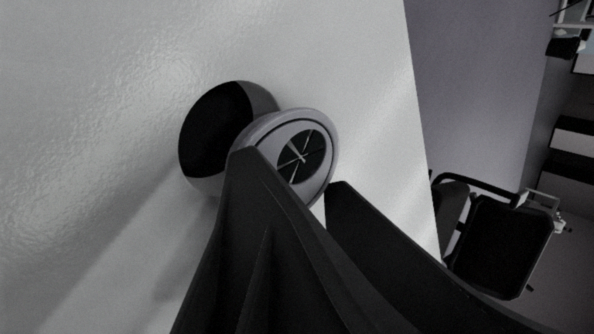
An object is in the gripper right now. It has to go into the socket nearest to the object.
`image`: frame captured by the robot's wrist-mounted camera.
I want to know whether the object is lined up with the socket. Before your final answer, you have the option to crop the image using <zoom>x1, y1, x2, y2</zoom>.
<zoom>90, 0, 370, 280</zoom>
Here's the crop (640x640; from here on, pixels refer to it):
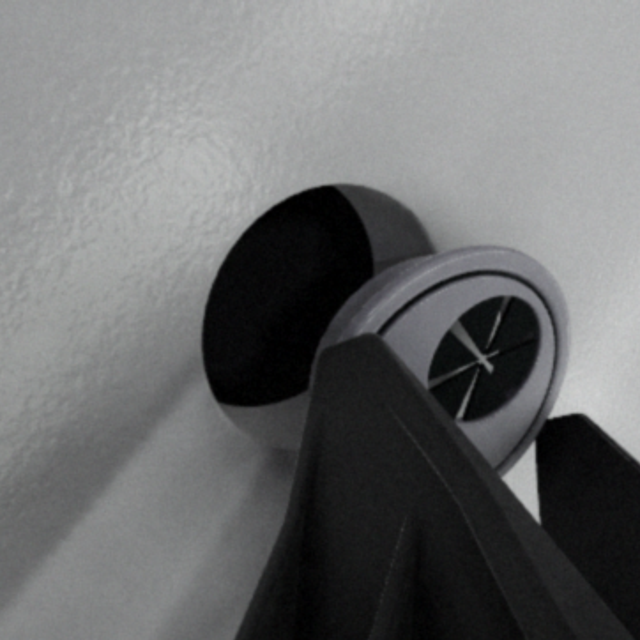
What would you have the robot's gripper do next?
Swing the object's rear end 8° toward the top of the picture, pivoting on its leading end. Move the object 17.6 mm toward the viewer. Then guide it straight in.
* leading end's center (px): (414, 365)
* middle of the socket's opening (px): (337, 325)
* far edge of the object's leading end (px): (479, 399)
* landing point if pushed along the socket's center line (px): (398, 356)
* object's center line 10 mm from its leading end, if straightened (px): (447, 382)
